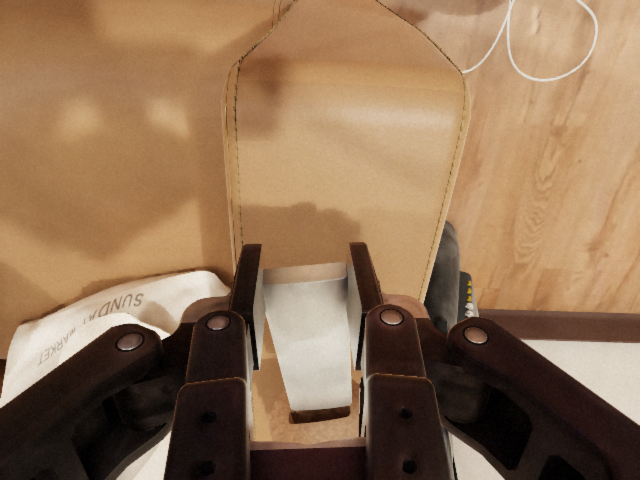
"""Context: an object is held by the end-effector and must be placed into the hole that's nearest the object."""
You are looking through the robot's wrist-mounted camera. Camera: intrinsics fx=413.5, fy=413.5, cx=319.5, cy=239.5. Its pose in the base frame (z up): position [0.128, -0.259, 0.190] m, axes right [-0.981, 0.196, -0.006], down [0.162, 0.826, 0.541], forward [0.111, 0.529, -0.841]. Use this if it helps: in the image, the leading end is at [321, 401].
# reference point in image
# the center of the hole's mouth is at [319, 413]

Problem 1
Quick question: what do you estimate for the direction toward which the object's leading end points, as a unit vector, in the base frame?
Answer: [0.13, 0.97, -0.19]
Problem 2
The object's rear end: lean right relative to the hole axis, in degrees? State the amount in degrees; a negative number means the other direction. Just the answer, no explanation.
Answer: 4
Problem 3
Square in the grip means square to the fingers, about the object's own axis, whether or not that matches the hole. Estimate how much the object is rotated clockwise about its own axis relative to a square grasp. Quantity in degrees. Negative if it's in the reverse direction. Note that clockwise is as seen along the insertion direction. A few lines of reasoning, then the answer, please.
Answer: Across its leading end, its midline runs from [290, 404] to [351, 399]
Square in the fingers, that would run from [290, 403] to [351, 399]
So it's rolled about 1° counterclockwise
Final answer: -1
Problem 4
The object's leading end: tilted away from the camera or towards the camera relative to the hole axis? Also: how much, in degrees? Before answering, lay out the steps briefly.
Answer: Leading end at [321, 401]
50 mm back along its center line: [312, 343]
If it were straight, that would be at [296, 325]
The difference has a component of 19.7 px towards the camera
At about 1.8 px/mm, that's 19.7 / 1.8 = 10.9 mm
Its rear end leans asin(10.9 / 50) = 13° that way, so its leading end points away from the camera
Final answer: away, 13°
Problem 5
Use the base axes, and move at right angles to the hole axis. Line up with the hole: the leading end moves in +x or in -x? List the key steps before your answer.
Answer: Move right ≈ -2.5 mm, along [-0.96, 0.00, -0.27]
Move away from the camera ≈ -2.0 mm, along [0.27, 0.00, -0.96]
x: -2.5 × -0.96 + -2.0 × 0.27 = 1.9 mm
Final answer: +x
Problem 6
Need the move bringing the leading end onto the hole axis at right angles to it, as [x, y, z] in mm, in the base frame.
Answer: [1.8, 0.0, 2.6]
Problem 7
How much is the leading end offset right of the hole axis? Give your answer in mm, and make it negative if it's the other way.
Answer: 2.5
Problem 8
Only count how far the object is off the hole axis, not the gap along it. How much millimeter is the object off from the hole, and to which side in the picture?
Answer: 2.5 mm to the right
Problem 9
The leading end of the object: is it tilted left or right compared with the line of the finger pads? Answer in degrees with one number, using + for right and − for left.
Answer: 6
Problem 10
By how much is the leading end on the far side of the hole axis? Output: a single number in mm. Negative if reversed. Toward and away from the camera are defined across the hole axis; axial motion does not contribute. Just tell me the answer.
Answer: 2.0
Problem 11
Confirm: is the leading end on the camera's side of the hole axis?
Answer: no
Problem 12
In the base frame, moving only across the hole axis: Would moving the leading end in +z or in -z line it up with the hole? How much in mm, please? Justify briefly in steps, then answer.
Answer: Move right ≈ -2.5 mm, along [-0.96, 0.00, -0.27]
Move away from the camera ≈ -2.0 mm, along [0.27, 0.00, -0.96]
z: -2.5 × -0.27 + -2.0 × -0.96 = 2.6 mm
Final answer: +z, 2.6 mm
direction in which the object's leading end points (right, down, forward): [0.07, 0.72, 0.69]
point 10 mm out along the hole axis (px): [314, 400]
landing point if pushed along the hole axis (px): [323, 408]
